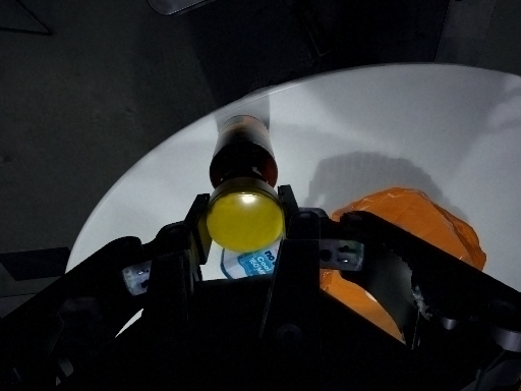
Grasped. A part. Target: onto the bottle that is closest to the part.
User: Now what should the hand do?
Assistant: Shift the part 4.3 mm away from the viewer. Then push it straight on.
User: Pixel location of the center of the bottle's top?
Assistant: (243, 192)
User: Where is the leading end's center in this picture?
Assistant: (244, 208)
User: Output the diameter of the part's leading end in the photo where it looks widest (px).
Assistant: 72
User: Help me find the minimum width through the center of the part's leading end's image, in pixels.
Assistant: 59
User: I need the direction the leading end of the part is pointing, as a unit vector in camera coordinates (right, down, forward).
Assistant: [-0.06, -0.54, 0.84]
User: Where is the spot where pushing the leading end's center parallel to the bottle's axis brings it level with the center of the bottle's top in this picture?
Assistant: (244, 186)
